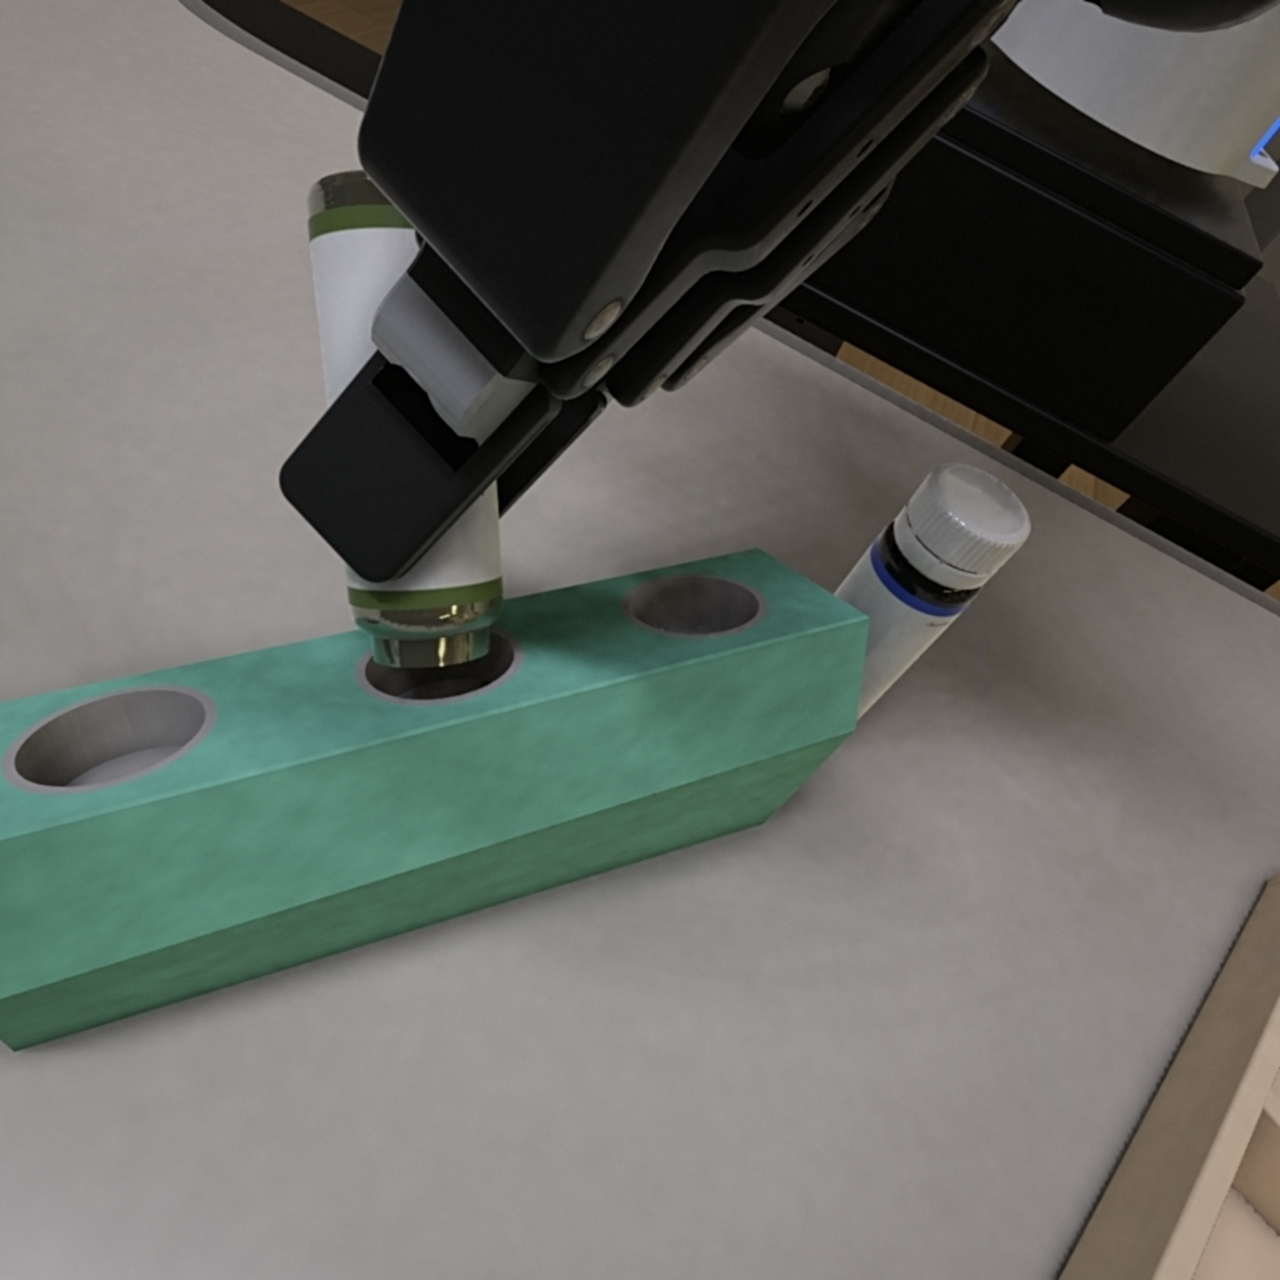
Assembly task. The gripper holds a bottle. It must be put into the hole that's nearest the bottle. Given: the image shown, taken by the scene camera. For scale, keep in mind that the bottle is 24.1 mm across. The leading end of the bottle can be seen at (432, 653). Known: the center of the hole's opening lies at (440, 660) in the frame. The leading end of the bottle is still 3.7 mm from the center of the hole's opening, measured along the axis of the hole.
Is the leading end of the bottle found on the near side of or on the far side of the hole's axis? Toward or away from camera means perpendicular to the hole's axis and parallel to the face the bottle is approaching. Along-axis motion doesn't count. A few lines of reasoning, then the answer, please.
Leading end at (432, 653), hole at (440, 660)
Gap along the axis ≈ 3.7 mm
Pushed straight in, it lands at (435, 672)
Its miss has a component of 11.2 px to the near side
Scale that way ≈ 2.91 px/mm
Offset = 11.2 / 2.91 = 3.8 mm
Answer: Near side
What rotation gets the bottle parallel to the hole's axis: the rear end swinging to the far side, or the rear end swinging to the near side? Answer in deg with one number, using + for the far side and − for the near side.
-15
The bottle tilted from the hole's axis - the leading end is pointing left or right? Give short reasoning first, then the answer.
Leading end at (432, 653)
50 mm back along its center line: (404, 328)
If it were straight, that would be at (384, 329)
The difference has a component of 20.7 px right
At about 7.26 px/mm, that's 20.7 / 7.26 = 2.9 mm
Its rear end leans asin(2.9 / 50) = 3° that way, so its leading end points left
Answer: Left
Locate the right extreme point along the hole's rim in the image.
(513, 650)
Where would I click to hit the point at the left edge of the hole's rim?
(364, 671)
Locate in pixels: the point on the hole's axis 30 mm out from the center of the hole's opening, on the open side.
(415, 489)
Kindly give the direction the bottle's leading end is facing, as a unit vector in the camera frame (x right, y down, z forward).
[0.03, 0.97, 0.22]
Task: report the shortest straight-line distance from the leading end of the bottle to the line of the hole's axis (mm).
4.0 mm
